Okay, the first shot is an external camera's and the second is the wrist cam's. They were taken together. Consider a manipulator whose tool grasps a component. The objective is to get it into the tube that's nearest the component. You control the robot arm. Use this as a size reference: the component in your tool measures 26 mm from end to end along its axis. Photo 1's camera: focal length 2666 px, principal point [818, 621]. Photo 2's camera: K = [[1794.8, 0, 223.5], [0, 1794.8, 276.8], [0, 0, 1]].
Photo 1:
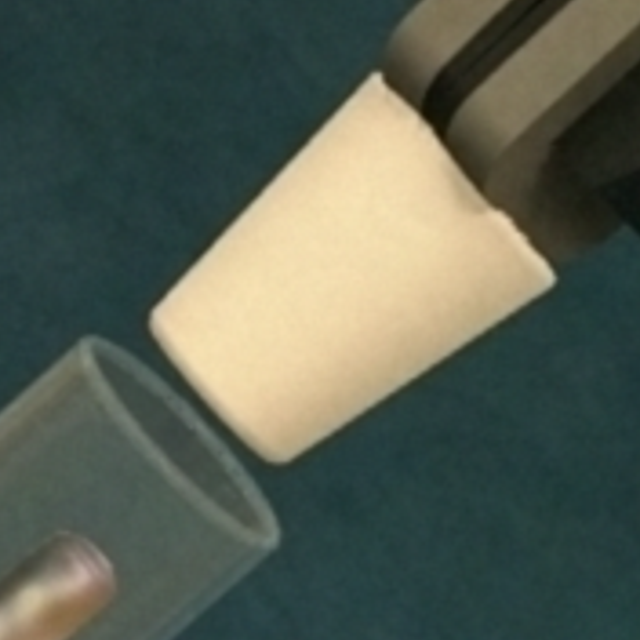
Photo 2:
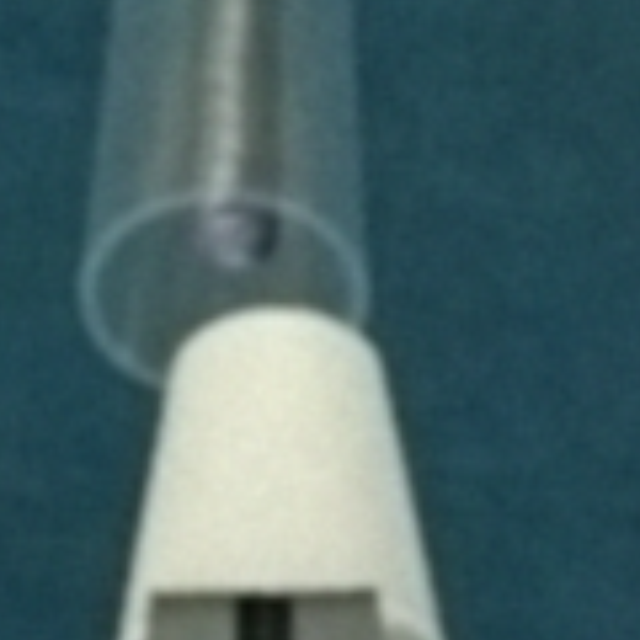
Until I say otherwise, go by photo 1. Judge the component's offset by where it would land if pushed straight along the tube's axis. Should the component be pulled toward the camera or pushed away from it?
pulled
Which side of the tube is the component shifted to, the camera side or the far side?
The far side, 6 mm.
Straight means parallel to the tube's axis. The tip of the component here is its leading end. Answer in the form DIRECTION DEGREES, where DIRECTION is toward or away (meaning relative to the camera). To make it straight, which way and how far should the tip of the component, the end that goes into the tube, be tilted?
away 4
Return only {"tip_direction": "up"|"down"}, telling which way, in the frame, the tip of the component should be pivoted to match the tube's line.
{"tip_direction": "down"}
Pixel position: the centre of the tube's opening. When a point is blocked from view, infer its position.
[185, 439]
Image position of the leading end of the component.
[213, 393]
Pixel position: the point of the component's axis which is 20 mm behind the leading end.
[410, 226]
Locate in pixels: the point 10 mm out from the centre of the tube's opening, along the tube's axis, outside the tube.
[282, 351]
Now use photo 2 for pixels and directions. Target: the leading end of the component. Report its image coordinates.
[276, 373]
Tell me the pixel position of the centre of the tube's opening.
[223, 303]
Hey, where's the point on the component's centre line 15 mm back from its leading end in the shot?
[278, 542]
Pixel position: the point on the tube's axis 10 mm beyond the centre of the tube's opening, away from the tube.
[221, 402]
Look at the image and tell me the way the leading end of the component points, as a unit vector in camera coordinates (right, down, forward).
[0.01, -0.72, 0.69]
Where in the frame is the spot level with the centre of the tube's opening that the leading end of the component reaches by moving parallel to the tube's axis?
[275, 345]
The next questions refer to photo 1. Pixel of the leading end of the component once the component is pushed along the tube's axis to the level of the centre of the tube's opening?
[184, 418]
